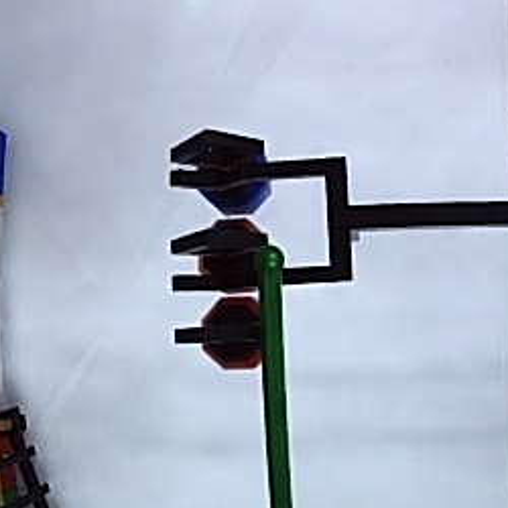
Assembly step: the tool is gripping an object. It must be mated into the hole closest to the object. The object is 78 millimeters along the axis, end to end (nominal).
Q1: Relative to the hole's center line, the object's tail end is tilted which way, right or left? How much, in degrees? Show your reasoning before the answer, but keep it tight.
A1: Leading end at (268, 244)
30 mm back along its center line: (275, 414)
If it were straight, that would be at (277, 416)
The difference has a component of 1.4 px left
At about 5.65 px/mm, that's 1.4 / 5.65 = 0.2 mm
Its tail end leans asin(0.2 / 30) = 0° that way
Final answer: 0°

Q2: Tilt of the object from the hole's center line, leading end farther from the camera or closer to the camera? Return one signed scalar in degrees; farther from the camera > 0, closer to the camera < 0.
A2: -4
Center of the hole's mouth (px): (218, 251)
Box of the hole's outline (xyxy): [188, 246, 249, 255]
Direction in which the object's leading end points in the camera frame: [-0.03, -1.00, -0.08]
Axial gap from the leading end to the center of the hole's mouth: 0.6 mm
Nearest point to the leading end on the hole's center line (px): (218, 254)
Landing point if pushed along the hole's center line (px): (268, 240)
